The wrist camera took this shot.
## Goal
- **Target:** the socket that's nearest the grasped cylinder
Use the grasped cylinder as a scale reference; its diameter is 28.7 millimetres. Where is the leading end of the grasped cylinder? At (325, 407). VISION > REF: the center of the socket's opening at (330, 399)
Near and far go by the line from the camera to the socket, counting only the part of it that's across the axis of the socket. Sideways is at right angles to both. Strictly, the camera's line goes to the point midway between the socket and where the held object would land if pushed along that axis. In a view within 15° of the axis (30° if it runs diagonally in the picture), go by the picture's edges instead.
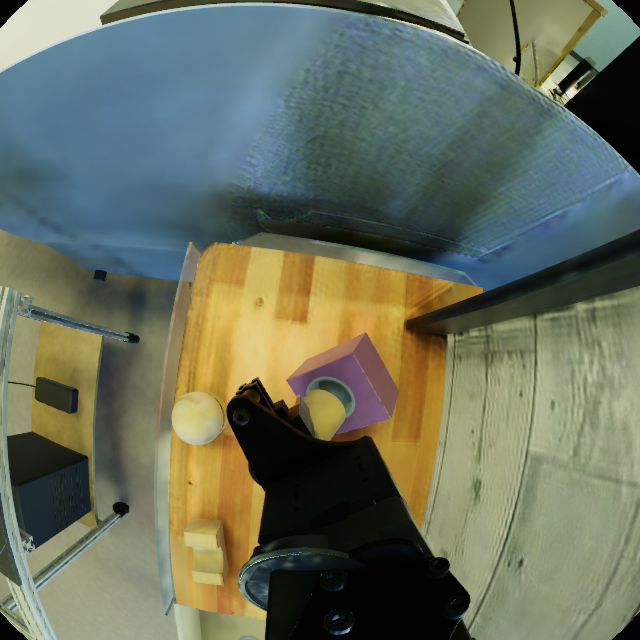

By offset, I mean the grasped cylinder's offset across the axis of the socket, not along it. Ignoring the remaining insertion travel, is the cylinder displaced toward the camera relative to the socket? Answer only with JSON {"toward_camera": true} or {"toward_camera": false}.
{"toward_camera": false}
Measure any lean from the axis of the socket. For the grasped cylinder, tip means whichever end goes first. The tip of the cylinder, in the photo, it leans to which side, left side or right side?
right
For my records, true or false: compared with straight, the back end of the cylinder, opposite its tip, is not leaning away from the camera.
False
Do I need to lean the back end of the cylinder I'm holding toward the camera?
Yes.
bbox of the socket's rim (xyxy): [309, 379, 352, 417]
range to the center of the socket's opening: 19.5 cm
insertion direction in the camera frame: [0.37, -0.31, 0.88]
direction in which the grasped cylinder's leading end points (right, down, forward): [0.49, -0.38, 0.78]
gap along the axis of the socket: 0.0071 m
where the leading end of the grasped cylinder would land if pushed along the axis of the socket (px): (329, 402)
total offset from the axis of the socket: 0.0024 m
